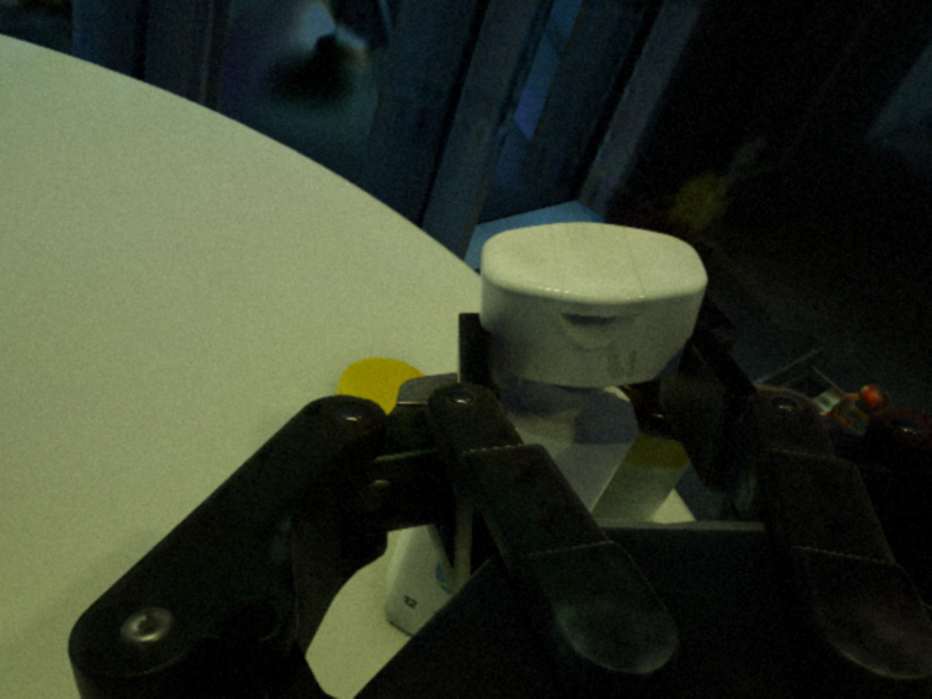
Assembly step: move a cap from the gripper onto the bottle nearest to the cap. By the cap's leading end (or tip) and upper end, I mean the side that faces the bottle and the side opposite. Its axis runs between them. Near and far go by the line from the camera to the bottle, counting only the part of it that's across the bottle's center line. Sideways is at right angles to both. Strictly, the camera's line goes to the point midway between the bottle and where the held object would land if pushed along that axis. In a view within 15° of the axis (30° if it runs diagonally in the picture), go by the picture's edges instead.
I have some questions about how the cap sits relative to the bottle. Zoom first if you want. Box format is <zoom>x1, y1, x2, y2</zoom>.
<zoom>400, 160, 710, 470</zoom>
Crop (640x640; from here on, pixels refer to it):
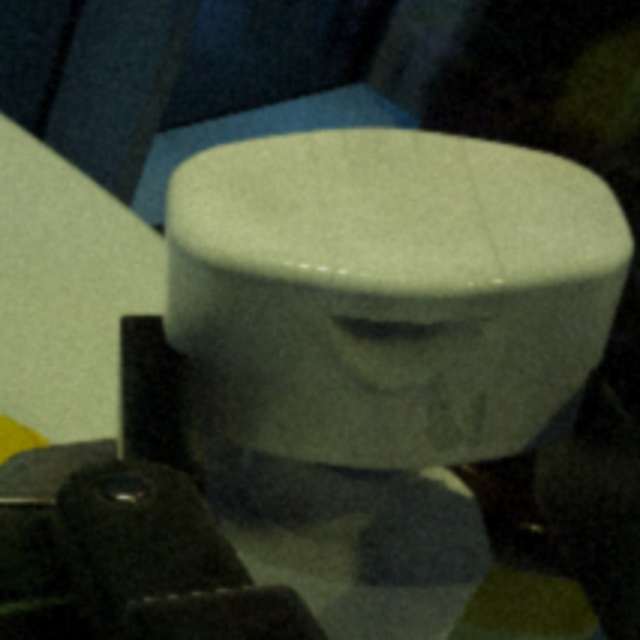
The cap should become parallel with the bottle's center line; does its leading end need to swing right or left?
left
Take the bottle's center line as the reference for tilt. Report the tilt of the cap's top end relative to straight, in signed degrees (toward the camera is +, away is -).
+7°
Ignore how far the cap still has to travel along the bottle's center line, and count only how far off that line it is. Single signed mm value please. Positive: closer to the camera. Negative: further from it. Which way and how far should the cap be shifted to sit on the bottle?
-3
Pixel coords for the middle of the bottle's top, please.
(341, 424)
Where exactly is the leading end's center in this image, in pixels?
(369, 378)
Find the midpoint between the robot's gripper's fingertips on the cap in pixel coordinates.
(360, 400)
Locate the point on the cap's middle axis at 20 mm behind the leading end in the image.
(394, 226)
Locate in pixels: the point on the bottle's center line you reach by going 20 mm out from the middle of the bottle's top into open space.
(408, 286)
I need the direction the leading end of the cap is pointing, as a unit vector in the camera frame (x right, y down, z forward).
[-0.03, 0.77, 0.64]
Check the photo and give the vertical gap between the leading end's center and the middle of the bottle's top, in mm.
9 mm
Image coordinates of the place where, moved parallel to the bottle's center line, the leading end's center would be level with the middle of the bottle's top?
(339, 440)
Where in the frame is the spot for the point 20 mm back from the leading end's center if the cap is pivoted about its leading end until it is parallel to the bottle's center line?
(441, 229)
